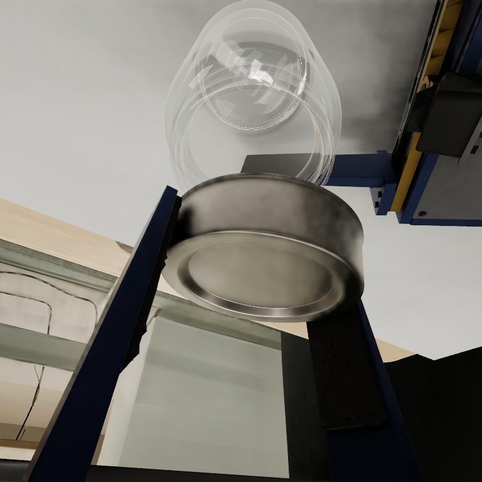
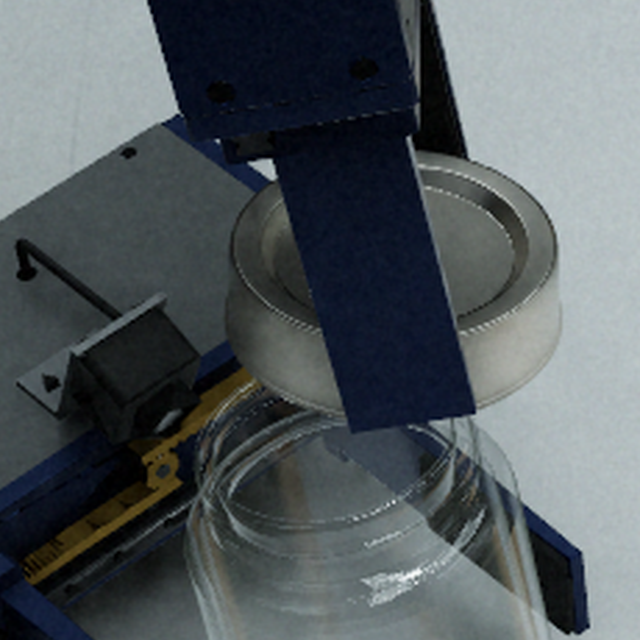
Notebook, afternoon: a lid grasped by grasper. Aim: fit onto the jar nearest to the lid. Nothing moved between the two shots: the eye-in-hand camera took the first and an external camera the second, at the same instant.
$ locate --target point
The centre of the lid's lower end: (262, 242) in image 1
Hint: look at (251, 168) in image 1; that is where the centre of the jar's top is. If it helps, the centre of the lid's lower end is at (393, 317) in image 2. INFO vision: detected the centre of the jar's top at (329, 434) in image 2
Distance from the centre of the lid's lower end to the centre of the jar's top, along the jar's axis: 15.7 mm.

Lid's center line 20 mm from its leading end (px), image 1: (257, 288)
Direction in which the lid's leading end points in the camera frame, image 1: [0.15, -0.82, 0.55]
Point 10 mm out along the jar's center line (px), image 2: (320, 398)
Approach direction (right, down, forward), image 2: [0.19, 0.79, 0.59]
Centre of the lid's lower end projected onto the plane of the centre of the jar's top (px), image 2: (406, 373)
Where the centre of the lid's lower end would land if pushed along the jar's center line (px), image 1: (262, 215)

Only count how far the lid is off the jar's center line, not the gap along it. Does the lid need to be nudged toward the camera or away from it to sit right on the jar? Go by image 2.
Toward it

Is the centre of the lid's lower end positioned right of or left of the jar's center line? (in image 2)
Right
